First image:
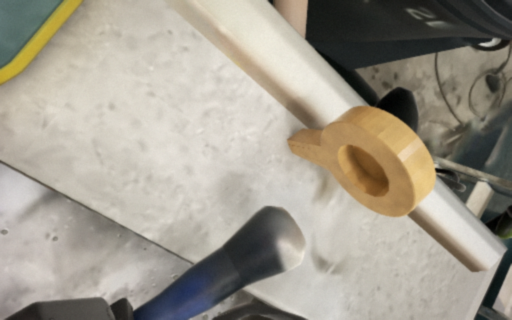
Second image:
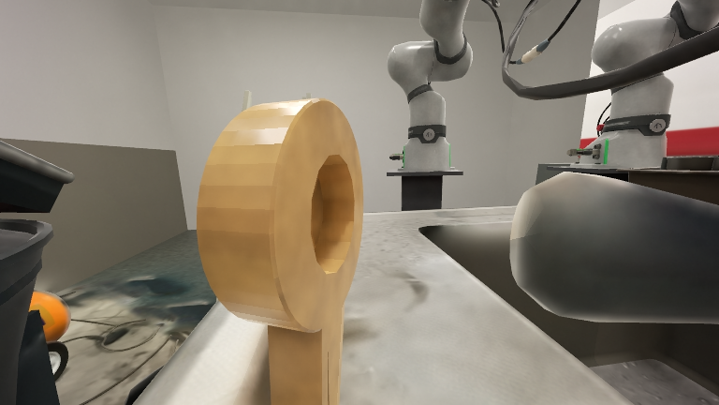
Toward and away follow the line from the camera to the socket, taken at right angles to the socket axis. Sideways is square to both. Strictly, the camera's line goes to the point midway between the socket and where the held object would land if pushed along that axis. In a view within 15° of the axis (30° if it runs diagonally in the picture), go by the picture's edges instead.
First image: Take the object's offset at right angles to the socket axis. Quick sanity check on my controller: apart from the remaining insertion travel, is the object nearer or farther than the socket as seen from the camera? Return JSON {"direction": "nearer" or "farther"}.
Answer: {"direction": "farther"}

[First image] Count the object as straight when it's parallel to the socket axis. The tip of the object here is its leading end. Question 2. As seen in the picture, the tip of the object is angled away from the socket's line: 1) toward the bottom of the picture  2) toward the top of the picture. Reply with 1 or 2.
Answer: 1

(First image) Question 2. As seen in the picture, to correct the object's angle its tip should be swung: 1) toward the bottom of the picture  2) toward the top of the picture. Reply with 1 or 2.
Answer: 2

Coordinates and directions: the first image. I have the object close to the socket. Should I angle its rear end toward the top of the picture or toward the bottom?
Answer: Bottom
